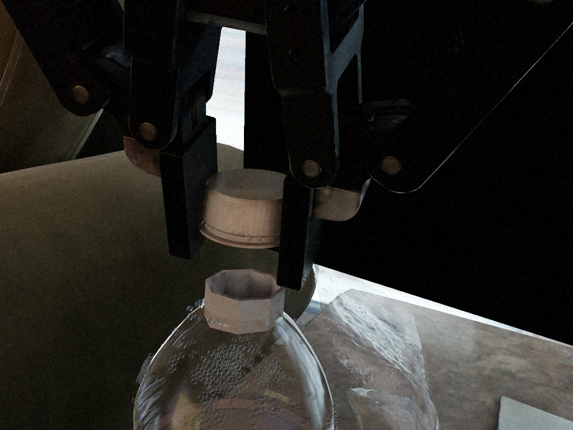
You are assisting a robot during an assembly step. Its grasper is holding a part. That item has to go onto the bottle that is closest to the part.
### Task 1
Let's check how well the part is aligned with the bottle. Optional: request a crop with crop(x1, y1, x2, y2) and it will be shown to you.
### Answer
crop(130, 140, 350, 360)
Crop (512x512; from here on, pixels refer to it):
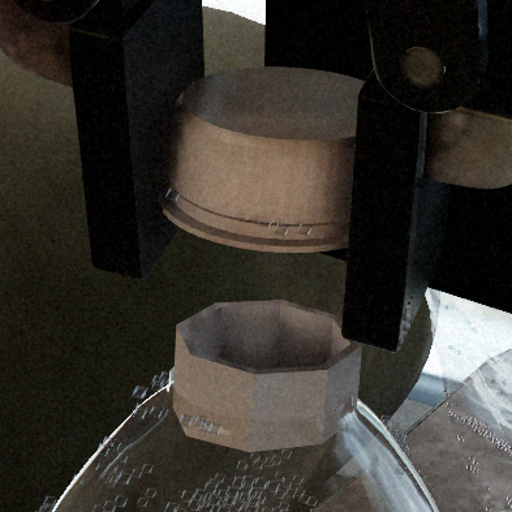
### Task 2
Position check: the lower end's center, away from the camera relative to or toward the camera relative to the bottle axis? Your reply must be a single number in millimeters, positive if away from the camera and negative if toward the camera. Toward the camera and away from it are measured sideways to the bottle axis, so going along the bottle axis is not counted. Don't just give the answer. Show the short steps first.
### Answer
Lower end at [280, 204], bottle at [269, 334]
Gap along the axis ≈ 20.2 mm
Pushed straight on, it lands at [270, 351]
Its miss has a component of 16.0 px toward the camera
Scale that way ≈ 3.12 px/mm
Offset = 16.0 / 3.12 = 5.1 mm
=> -5.1
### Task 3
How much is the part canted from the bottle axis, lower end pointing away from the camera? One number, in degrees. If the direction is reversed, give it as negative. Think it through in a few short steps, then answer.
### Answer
If it were straight, the part would be seen about 71° from end-on
It's seen about 67° from end-on
Its top leans 71 - 67 = 4° toward the camera, so its lower end points away from the camera
=> 4
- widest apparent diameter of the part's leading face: 242 px
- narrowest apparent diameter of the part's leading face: 95 px
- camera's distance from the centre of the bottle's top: 20.5 cm
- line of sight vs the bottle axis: 66°
